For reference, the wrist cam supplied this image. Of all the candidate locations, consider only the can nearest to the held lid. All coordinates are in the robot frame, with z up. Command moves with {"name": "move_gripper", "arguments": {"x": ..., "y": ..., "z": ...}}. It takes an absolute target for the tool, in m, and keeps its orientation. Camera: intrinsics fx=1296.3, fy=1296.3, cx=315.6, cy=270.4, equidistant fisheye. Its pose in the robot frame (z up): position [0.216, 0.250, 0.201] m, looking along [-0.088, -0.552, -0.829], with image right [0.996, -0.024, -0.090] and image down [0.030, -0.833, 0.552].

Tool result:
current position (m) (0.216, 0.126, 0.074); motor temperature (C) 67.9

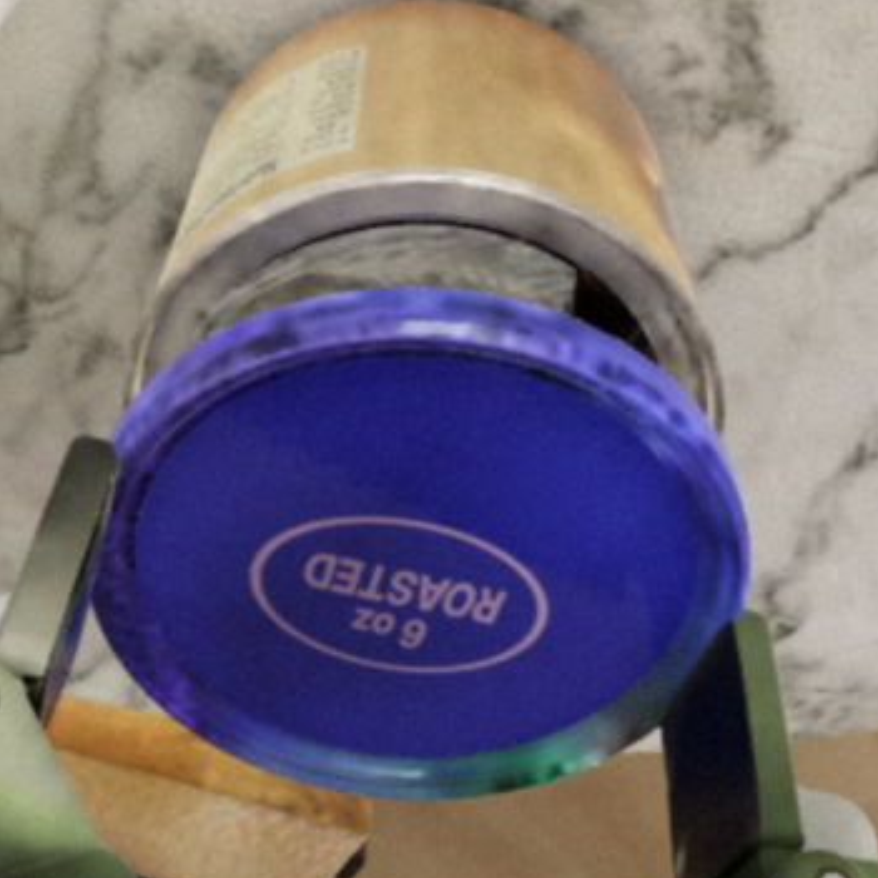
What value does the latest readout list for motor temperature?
67.9 C
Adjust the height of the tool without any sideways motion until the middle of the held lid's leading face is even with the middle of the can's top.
{"name": "move_gripper", "arguments": {"x": 0.216, "y": 0.126, "z": 0.054}}
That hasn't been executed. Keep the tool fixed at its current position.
{"name": "move_gripper", "arguments": {"x": 0.216, "y": 0.126, "z": 0.074}}
